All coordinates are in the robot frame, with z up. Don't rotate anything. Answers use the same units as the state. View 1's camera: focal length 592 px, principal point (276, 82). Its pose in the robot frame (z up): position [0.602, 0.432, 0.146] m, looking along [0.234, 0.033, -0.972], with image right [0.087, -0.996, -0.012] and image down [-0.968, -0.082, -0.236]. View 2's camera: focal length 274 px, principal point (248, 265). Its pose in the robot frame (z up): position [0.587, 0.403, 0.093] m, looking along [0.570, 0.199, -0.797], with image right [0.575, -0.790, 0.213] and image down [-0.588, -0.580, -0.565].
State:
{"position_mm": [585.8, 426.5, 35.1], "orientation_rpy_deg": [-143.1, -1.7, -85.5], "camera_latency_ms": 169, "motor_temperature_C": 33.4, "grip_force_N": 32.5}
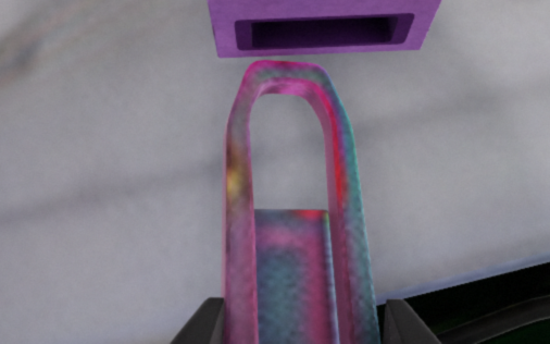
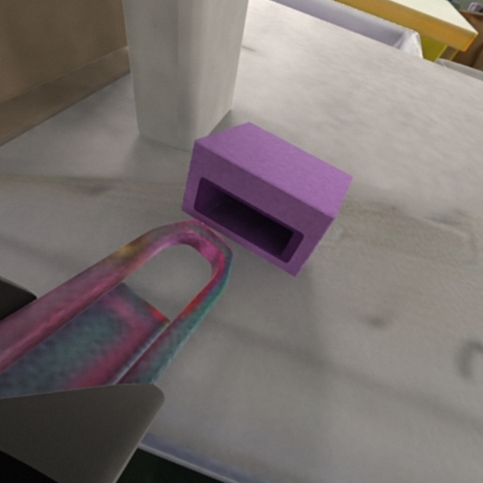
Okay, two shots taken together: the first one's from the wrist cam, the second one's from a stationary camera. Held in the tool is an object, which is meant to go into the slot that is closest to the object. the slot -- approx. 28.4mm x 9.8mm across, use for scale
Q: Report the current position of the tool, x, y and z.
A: [585.8, 426.5, 35.1]

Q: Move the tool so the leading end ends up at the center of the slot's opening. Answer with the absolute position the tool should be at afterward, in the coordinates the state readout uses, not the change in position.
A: [590.4, 419.2, 46.6]

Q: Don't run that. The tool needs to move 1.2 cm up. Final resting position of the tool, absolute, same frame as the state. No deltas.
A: [585.8, 426.5, 47.1]
